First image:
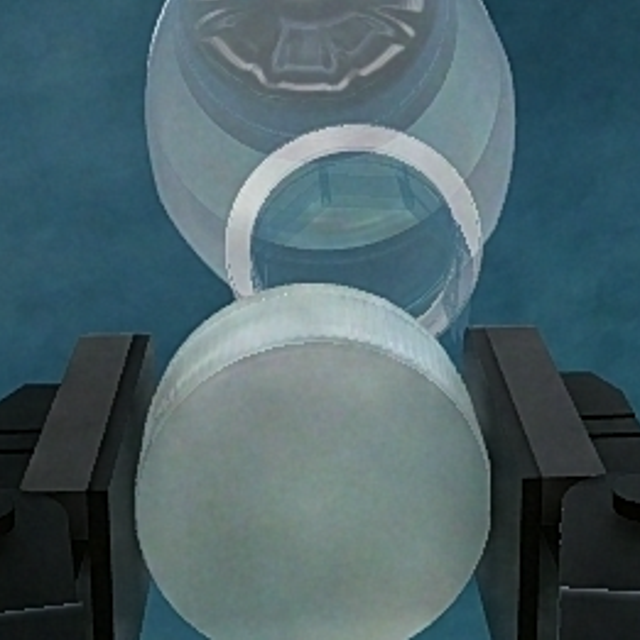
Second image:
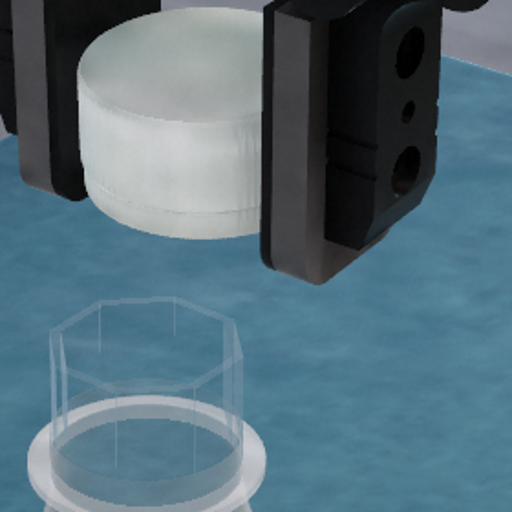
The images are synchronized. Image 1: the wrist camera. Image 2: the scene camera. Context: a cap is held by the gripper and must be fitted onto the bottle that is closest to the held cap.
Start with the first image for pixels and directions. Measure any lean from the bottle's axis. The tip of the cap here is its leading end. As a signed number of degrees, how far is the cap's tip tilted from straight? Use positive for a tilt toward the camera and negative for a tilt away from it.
-2°
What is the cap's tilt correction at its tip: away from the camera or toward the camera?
The tip needs 2° toward the camera.
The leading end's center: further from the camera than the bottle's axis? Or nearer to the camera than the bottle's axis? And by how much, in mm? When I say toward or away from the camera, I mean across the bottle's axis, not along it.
Further, 4 mm
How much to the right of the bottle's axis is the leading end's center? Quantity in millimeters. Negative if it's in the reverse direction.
-7
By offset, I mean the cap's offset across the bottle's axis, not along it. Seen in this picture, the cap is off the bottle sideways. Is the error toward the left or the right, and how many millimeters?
Toward the left, 7 mm
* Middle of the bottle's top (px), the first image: [362, 299]
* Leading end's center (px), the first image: [310, 433]
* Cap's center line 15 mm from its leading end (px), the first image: [314, 501]
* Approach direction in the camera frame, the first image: [-0.09, -0.26, 0.96]
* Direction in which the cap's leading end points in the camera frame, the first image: [-0.09, -0.23, 0.97]
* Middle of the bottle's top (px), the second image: [145, 344]
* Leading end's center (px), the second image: [206, 178]
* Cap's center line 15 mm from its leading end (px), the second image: [204, 72]
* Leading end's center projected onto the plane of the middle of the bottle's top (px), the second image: [206, 343]
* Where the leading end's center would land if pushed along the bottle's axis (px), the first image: [304, 339]
